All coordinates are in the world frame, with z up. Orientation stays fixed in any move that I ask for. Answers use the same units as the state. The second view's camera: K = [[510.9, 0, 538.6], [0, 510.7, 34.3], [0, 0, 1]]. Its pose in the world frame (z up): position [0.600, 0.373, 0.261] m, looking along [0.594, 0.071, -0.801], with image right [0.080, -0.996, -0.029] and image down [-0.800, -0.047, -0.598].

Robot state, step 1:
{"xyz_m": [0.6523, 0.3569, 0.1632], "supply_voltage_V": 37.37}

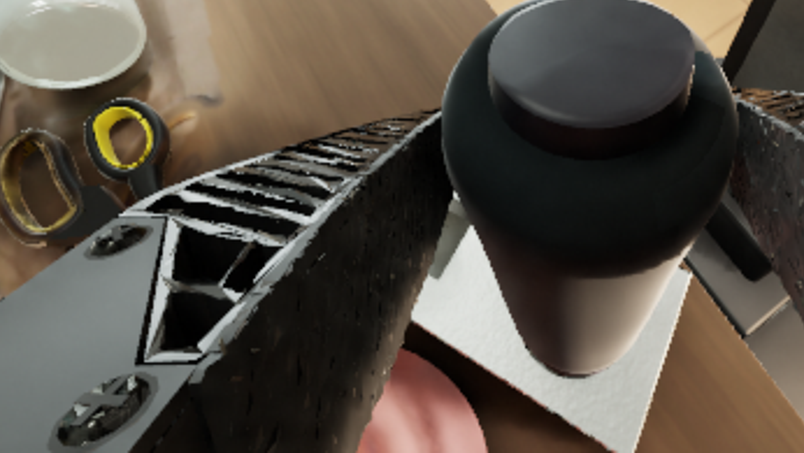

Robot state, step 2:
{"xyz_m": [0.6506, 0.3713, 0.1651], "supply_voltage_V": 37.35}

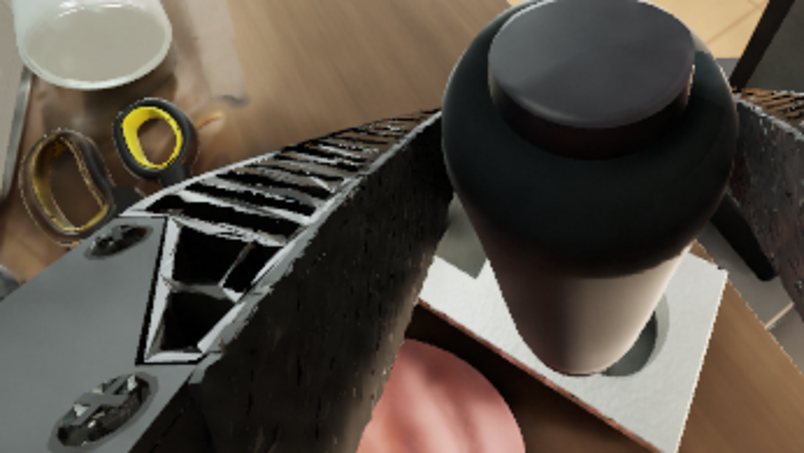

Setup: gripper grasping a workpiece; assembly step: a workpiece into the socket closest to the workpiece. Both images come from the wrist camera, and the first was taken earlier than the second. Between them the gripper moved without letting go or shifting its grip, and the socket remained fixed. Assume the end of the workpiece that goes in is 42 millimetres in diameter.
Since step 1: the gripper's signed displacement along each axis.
[-0.0017, 0.0144, 0.0019]

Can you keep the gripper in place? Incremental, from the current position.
[0.0000, 0.0000, 0.0000]
